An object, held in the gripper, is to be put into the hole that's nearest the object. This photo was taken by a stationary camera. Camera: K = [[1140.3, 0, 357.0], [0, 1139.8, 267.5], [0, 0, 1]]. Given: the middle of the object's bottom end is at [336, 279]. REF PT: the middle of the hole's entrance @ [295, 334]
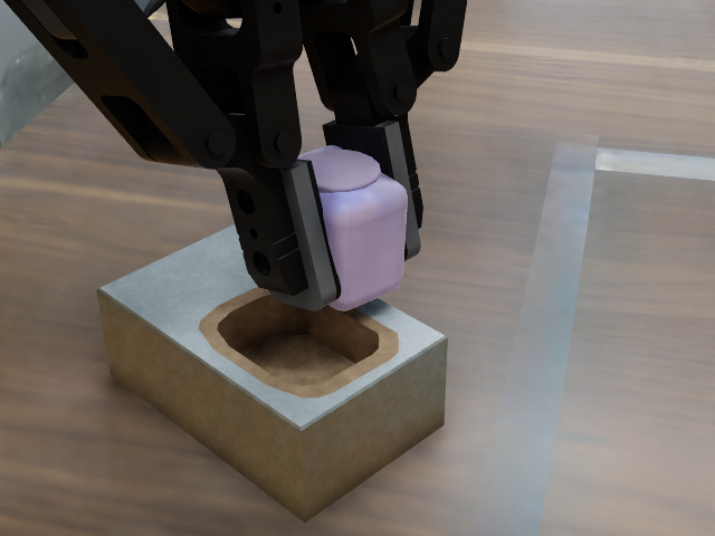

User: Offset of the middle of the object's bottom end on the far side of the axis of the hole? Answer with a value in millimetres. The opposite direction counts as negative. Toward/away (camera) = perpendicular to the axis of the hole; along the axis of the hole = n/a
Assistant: 17
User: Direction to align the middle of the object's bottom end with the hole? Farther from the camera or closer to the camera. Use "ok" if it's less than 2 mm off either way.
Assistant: Closer
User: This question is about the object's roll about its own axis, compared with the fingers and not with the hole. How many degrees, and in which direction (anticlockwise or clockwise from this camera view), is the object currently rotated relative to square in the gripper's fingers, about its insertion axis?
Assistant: 6°, clockwise
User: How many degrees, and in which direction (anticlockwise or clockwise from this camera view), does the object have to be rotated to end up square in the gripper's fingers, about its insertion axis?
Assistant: 6°, anticlockwise
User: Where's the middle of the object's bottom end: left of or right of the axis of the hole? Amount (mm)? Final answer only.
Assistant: Right, 11 mm
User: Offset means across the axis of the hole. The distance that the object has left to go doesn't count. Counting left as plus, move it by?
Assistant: 11 mm
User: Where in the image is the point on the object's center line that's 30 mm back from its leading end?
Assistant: [336, 180]
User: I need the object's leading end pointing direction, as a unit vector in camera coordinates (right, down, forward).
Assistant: [-0.01, 0.83, 0.56]
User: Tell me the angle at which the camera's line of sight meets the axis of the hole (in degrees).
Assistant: 54 degrees
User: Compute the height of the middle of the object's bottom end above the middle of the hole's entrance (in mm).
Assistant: 5 mm
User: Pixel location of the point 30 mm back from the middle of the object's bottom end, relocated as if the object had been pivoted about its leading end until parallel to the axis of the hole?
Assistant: [334, 179]
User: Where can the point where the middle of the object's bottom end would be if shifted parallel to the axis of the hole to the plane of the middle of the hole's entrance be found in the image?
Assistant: [336, 295]
